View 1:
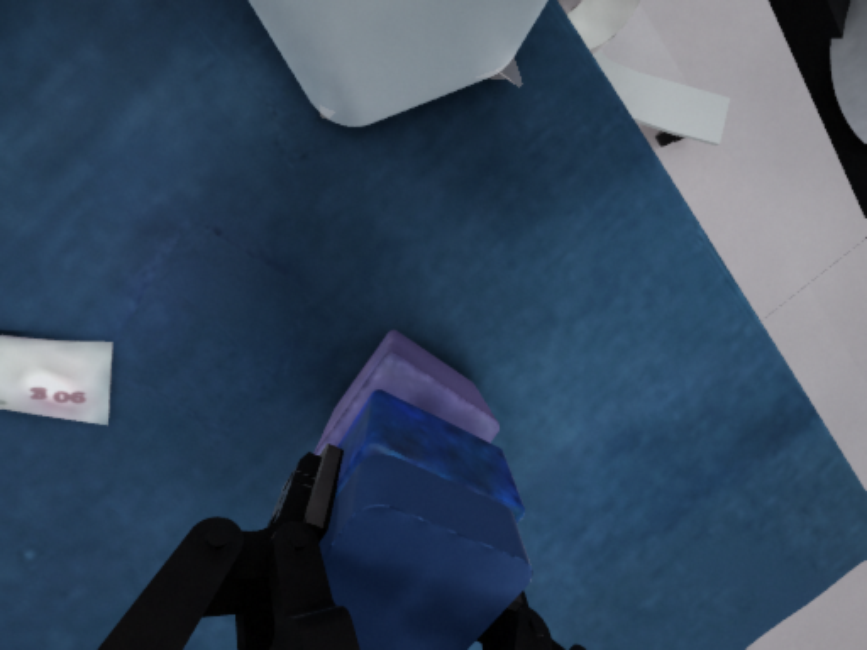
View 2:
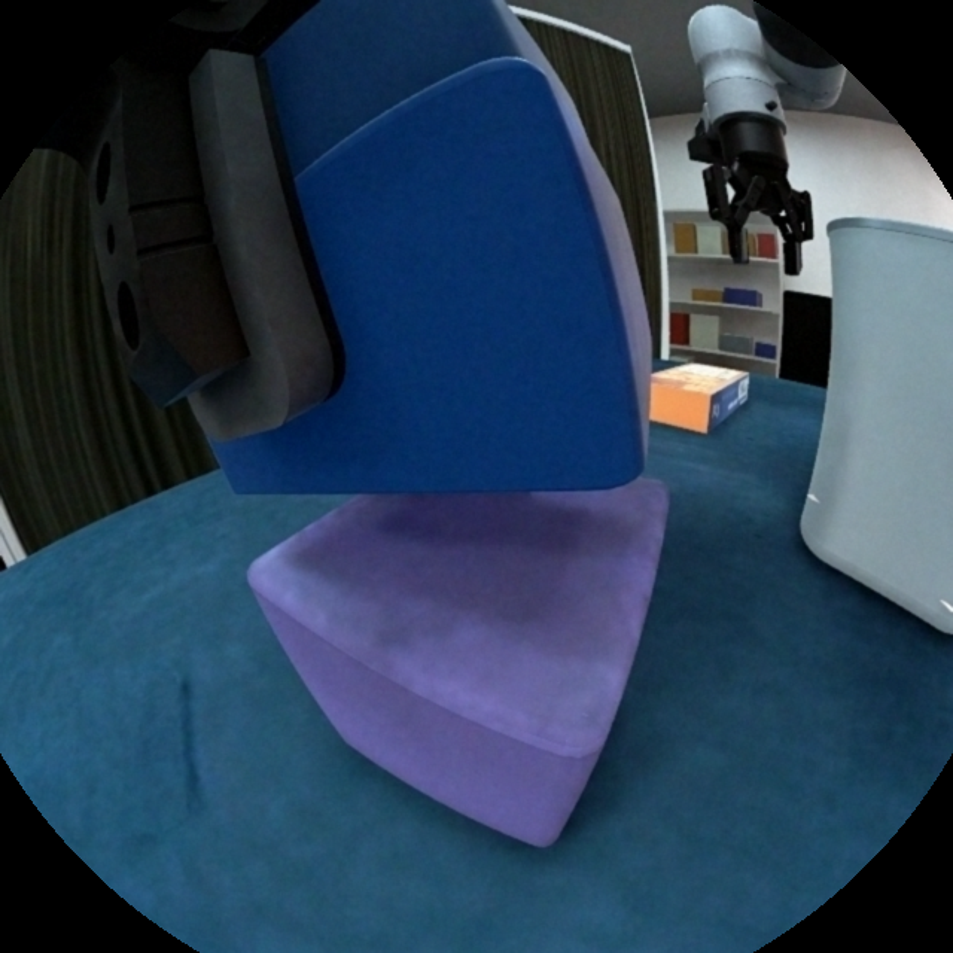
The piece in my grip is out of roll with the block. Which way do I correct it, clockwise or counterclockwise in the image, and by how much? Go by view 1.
Clockwise, by 4.4°.

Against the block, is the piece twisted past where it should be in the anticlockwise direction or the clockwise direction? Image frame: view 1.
anticlockwise

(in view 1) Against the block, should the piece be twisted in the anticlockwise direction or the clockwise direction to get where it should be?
clockwise

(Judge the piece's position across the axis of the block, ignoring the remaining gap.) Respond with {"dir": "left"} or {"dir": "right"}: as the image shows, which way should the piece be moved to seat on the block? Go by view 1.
{"dir": "right"}

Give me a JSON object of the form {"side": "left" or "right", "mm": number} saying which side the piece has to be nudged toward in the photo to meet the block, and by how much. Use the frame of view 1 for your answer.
{"side": "right", "mm": 1.2}

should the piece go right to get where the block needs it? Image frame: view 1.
yes

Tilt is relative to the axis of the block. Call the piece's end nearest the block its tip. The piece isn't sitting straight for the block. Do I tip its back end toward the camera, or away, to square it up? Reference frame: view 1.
Toward

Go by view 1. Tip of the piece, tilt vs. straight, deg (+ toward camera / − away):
11.4°

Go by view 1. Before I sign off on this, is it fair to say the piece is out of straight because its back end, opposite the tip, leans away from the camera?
Yes
